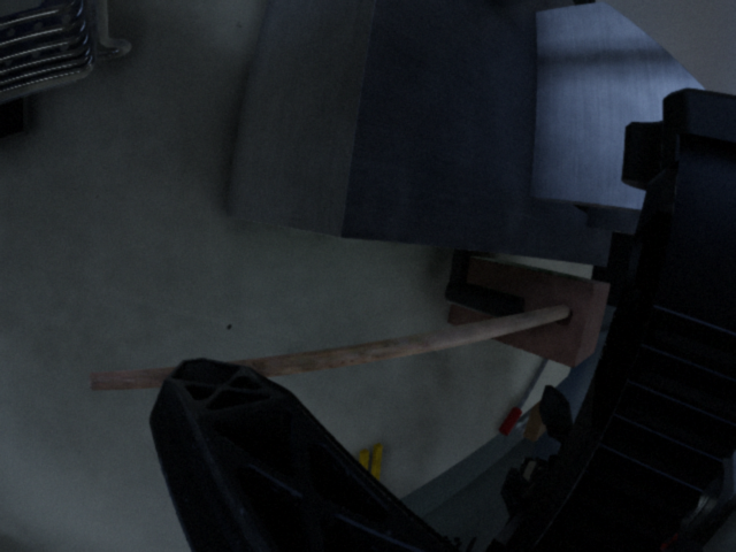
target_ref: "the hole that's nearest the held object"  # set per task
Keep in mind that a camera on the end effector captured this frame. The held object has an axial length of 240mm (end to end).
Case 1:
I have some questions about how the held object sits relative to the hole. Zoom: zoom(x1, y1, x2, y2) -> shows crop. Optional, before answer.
zoom(500, 250, 620, 370)
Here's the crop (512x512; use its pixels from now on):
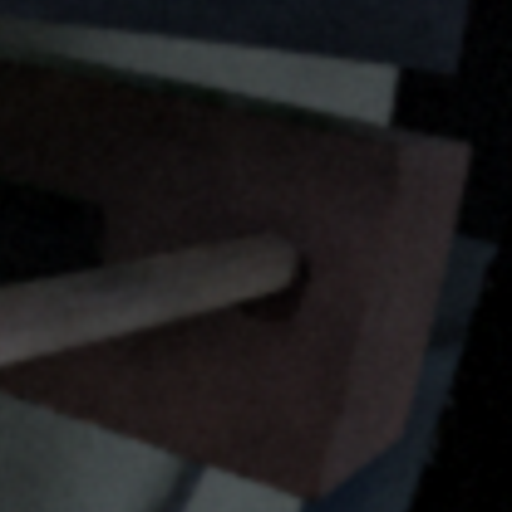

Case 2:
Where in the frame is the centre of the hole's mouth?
[269, 281]

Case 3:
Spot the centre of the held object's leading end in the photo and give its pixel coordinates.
[272, 261]

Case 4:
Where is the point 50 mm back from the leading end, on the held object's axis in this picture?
[123, 297]

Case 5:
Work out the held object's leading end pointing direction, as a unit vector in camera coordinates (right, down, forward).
[0.82, -0.01, 0.57]

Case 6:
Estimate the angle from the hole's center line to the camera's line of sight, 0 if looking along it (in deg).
18 degrees

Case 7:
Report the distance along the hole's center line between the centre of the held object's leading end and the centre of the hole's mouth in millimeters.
Can't tell exactly at this size: roughly 0 to 22 mm. A closer look would settle it.

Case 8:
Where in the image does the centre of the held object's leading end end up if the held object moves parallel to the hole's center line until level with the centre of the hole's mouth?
[282, 258]

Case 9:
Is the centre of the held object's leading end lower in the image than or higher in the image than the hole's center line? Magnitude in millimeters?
Higher, 2.9 mm

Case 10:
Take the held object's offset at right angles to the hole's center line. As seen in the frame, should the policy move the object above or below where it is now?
Below

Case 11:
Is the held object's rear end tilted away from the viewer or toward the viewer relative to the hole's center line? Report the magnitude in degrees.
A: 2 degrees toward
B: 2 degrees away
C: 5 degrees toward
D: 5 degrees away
D

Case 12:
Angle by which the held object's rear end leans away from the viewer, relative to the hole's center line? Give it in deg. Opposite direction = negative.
5

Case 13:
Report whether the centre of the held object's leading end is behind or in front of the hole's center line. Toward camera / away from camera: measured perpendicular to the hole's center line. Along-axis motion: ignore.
In front

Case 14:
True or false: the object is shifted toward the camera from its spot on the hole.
True
